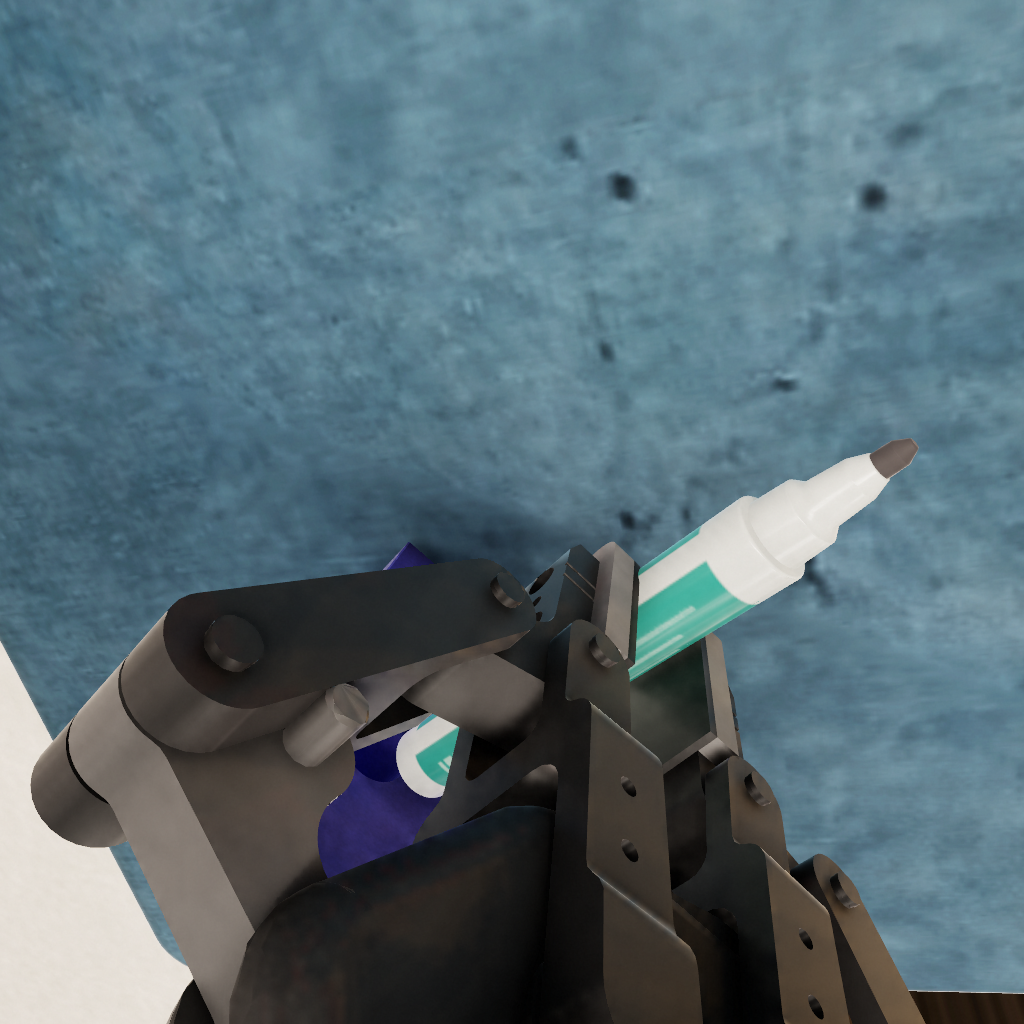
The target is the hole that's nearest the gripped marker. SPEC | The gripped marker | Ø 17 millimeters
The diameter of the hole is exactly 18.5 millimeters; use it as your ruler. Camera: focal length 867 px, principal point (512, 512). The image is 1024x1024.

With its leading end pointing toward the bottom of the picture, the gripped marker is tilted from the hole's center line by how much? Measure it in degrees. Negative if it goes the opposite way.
-5.1
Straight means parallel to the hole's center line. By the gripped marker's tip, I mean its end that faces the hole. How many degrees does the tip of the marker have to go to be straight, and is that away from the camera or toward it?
7.0°, toward the camera
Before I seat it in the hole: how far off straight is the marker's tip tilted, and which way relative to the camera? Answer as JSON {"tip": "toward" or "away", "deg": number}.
{"tip": "away", "deg": 7.0}
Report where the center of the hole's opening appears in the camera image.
(375, 747)
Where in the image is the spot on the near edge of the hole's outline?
(353, 765)
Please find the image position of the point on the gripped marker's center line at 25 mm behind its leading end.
(489, 721)
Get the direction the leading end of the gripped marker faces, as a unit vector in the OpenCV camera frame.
[-0.63, 0.54, 0.57]
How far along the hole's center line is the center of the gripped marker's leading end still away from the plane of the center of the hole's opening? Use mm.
11.8 mm
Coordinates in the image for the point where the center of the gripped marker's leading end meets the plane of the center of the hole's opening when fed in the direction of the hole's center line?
(397, 787)
